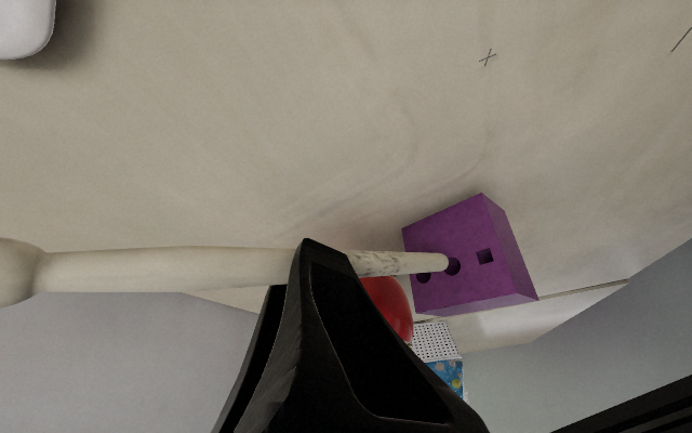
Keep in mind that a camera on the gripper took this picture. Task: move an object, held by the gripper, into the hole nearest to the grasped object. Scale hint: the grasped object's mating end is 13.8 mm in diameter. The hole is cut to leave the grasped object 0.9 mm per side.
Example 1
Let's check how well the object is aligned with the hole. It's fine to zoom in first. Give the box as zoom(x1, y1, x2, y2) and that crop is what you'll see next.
zoom(390, 220, 500, 330)
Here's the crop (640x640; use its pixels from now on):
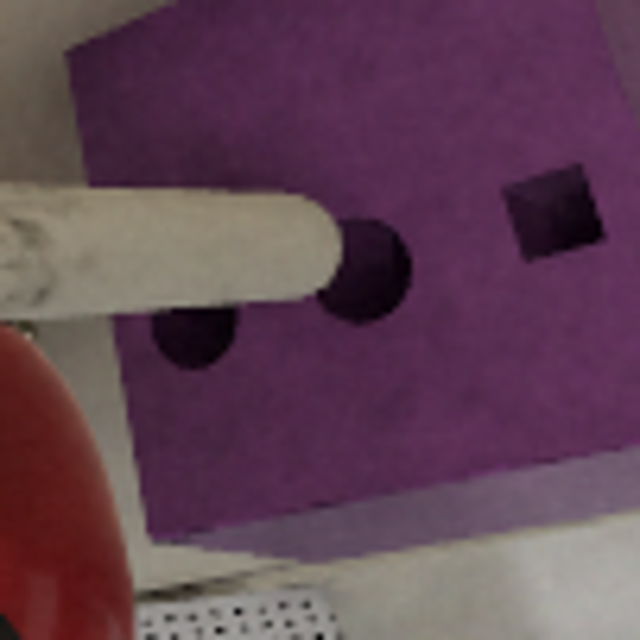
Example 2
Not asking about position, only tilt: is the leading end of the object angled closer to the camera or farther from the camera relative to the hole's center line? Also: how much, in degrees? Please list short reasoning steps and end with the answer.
Leading end at [297, 245]
50 mm back along its center line: [108, 250]
If it were straight, that would be at [68, 164]
The difference has a component of 58.8 px closer to the camera
At about 7.22 px/mm, that's 58.8 / 7.22 = 8.1 mm
Its back end leans asin(8.1 / 50) = 9° that way, so its leading end points farther from the camera
So: 9° farther
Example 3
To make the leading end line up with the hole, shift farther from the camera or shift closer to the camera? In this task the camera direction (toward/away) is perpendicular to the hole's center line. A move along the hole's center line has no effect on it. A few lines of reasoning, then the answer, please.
Leading end at [297, 245], hole at [359, 270]
Gap along the axis ≈ 24.6 mm
Pushed straight in, it lands at [387, 277]
Its miss has a component of 28.9 px closer to the camera
Scale that way ≈ 6.64 px/mm
Offset = 28.9 / 6.64 = 4.4 mm
So: Farther
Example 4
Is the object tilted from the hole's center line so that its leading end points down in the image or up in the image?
Up
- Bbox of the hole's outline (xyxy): [309, 217, 411, 323]
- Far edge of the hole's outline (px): [312, 253]
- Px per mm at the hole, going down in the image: 6.8
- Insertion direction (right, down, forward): [0.74, 0.29, 0.61]
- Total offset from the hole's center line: 4.4 mm
